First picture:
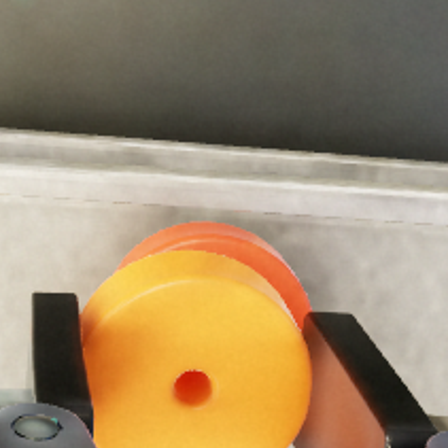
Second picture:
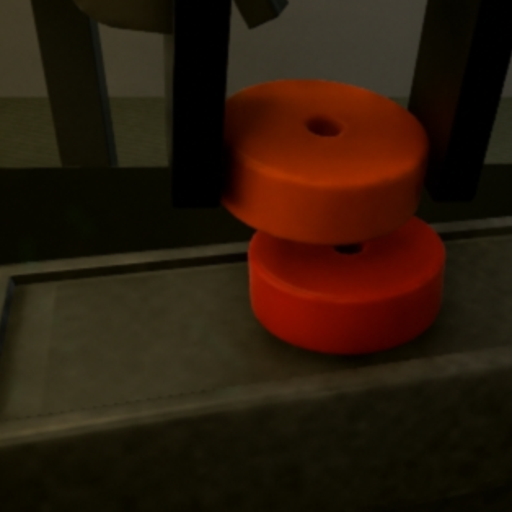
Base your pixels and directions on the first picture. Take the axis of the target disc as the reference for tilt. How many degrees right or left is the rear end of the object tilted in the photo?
2° right.
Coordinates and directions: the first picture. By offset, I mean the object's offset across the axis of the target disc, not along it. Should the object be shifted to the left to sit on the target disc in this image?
No
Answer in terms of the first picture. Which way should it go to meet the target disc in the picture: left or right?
Right
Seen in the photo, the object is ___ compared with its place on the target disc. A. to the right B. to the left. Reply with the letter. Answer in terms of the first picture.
B
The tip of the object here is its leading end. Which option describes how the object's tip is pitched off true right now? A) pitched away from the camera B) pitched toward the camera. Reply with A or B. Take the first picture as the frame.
B
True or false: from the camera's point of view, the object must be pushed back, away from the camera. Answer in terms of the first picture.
True
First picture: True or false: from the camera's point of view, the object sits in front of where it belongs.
True
